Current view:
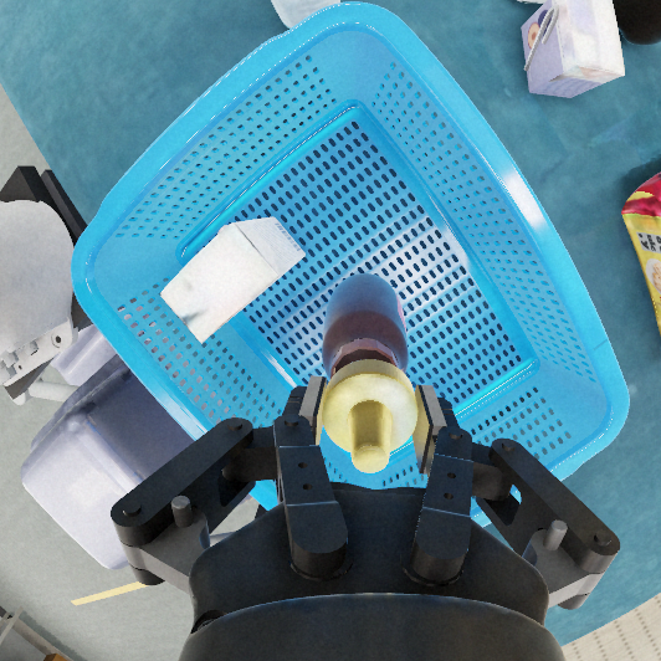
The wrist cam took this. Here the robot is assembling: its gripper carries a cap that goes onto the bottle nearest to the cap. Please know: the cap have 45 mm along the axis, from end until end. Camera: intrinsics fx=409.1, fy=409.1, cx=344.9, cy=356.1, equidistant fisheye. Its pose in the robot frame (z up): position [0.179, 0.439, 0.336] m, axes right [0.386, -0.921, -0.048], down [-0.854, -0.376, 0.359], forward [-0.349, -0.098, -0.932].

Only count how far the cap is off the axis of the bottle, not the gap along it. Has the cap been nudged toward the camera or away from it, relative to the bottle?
Away from it

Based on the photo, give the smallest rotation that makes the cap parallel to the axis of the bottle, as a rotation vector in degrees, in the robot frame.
[0, 0, 0]

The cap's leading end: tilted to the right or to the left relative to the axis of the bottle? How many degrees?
0°

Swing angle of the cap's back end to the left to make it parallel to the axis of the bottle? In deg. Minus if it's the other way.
0

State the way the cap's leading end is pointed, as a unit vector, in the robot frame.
[0.00, 0.00, -1.00]

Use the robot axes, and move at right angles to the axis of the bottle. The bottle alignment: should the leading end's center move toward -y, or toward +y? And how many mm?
+y, 3 mm

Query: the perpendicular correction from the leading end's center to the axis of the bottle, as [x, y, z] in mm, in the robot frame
[0.9, 2.8, 0.0]

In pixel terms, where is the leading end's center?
(369,400)

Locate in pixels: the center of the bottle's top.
(364,379)

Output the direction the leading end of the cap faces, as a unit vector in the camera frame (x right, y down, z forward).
[0.05, -0.36, 0.93]

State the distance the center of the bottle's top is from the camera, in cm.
19.8 cm

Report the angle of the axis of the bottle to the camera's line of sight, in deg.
24°

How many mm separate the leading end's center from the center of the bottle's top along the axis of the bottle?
19 mm

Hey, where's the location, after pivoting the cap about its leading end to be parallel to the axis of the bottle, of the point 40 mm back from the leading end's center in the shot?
(370,452)

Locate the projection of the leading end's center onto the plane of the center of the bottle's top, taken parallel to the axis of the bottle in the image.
(369,383)
